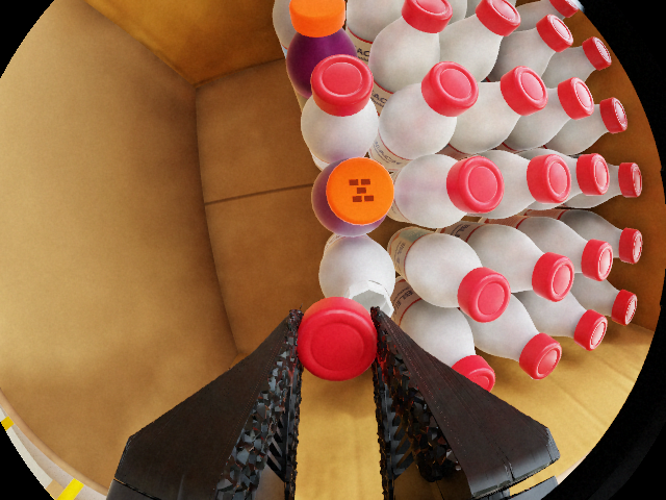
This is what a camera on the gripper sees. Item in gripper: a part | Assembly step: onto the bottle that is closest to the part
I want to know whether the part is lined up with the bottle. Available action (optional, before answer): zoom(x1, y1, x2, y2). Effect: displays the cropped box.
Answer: zoom(260, 220, 460, 420)
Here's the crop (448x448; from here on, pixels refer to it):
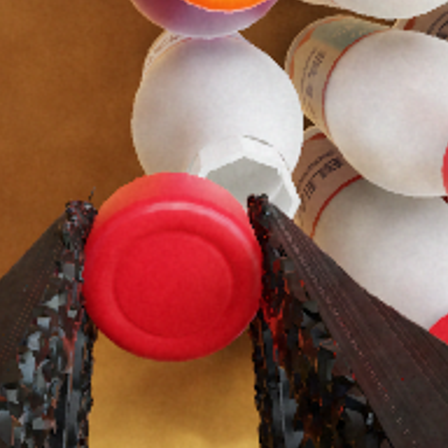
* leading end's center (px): [171, 253]
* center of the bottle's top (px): [243, 204]
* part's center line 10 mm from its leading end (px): [172, 276]
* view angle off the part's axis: 22 degrees
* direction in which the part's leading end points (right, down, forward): [0.00, -0.06, 1.00]
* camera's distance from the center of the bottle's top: 12.1 cm
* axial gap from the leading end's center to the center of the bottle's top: 21.1 mm
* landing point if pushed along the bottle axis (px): [170, 206]
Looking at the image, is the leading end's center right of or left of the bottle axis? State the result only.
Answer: left
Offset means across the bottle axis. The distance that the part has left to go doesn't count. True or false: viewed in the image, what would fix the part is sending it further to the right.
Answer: True
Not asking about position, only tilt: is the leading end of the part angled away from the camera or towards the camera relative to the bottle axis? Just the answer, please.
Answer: away
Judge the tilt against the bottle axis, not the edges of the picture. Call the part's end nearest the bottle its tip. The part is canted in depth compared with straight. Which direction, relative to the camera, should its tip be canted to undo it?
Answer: Toward the camera
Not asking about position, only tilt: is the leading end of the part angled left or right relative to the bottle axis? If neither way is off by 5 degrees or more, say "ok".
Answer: ok
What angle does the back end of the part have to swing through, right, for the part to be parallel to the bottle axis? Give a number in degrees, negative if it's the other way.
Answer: -1
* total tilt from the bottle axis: 6 degrees
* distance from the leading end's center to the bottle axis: 15.1 mm
